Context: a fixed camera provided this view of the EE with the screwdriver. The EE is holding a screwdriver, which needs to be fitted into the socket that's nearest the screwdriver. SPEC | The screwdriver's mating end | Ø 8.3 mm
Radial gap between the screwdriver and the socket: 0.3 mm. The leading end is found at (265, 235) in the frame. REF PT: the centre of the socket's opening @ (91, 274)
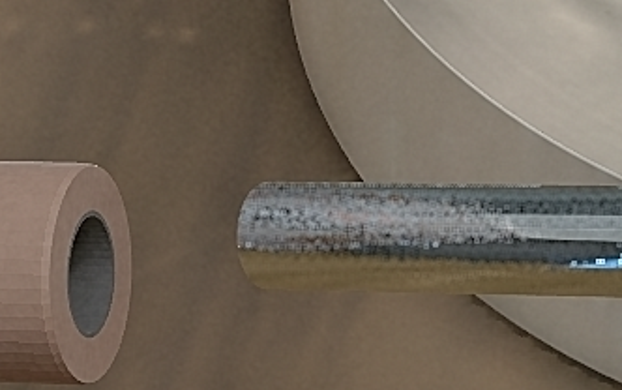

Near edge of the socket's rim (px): (68, 273)
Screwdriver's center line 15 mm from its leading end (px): (429, 237)
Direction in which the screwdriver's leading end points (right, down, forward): [-0.81, 0.00, 0.58]
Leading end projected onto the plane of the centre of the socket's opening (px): (119, 231)
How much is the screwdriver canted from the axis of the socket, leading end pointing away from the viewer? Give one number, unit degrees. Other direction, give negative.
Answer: +13
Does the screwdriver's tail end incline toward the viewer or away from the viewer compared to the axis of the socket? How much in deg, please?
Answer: Toward, 13°
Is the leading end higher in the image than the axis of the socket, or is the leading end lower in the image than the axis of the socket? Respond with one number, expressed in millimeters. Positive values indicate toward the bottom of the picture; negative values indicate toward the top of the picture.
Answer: -3.4
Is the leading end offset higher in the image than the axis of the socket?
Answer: Yes
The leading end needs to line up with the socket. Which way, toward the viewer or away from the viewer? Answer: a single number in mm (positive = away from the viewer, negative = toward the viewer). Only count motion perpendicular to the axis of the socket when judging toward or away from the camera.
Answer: -5.6
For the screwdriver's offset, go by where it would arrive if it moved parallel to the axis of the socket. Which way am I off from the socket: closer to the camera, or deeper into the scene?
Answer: Deeper into the scene.
